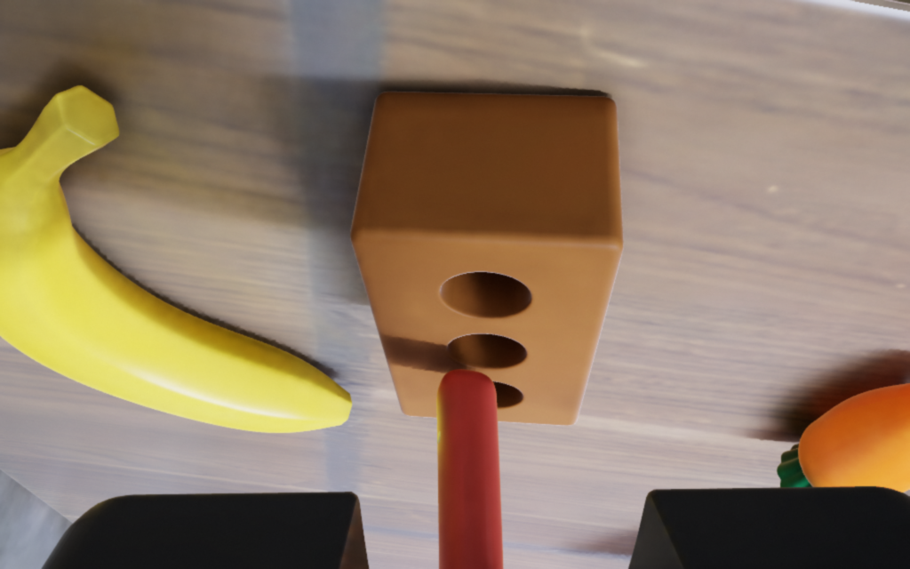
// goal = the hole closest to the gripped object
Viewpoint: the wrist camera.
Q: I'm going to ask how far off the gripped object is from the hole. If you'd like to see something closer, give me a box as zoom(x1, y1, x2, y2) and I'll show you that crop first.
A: zoom(310, 189, 690, 569)
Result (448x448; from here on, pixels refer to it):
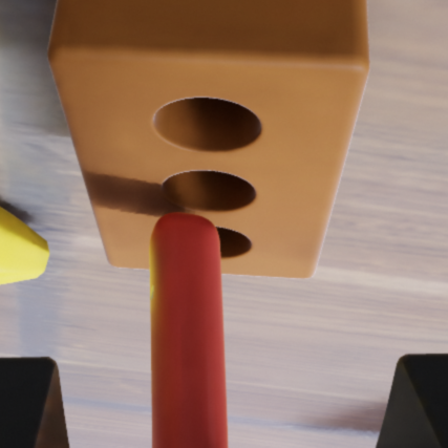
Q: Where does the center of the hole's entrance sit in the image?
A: [208, 192]
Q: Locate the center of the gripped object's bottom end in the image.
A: [183, 221]
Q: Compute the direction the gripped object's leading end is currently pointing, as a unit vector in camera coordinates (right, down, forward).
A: [0.06, -0.75, 0.66]
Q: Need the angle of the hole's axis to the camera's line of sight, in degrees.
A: 64°
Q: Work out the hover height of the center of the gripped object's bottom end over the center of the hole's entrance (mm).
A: 4.2 mm
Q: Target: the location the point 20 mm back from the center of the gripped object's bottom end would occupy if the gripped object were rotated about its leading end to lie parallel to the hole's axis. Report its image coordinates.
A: [176, 310]
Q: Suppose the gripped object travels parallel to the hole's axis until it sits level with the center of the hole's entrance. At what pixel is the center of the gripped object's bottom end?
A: [185, 204]
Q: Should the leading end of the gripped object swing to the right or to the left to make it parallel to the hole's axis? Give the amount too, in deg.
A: Right, 1°
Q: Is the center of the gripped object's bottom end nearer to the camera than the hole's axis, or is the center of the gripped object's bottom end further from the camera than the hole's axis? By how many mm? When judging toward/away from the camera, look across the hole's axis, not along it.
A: Further, 6.9 mm
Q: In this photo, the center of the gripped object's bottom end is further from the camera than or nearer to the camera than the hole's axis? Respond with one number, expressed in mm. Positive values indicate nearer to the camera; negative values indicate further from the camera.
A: -6.9
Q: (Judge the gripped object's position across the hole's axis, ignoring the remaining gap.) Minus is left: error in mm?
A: -4.8 mm
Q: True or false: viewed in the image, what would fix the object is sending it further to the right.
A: True
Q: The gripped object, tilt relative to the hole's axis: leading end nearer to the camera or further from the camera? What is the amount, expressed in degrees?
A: Further, 10°
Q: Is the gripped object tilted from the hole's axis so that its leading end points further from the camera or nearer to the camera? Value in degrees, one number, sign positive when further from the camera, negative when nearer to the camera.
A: 10
